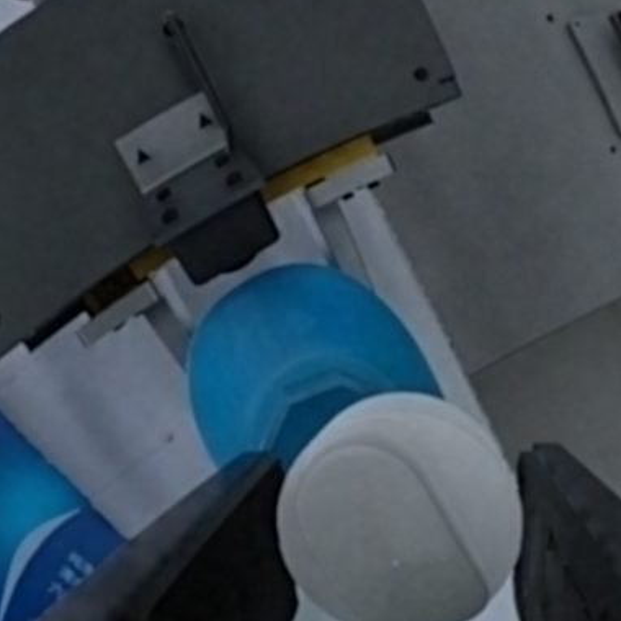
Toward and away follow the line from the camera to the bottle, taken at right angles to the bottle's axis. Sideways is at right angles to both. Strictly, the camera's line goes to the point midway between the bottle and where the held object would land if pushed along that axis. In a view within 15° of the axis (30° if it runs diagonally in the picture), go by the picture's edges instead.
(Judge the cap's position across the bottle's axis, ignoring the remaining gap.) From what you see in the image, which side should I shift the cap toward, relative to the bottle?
The left
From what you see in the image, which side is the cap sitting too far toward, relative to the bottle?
The right
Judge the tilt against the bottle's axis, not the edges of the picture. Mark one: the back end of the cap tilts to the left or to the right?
left
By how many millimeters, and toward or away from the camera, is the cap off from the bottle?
6.7 mm away from the camera.
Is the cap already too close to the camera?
No
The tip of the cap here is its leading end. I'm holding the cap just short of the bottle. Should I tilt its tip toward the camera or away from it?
Toward the camera.
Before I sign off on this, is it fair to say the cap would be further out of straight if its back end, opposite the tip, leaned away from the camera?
No
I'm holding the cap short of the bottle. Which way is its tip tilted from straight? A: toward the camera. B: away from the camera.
B
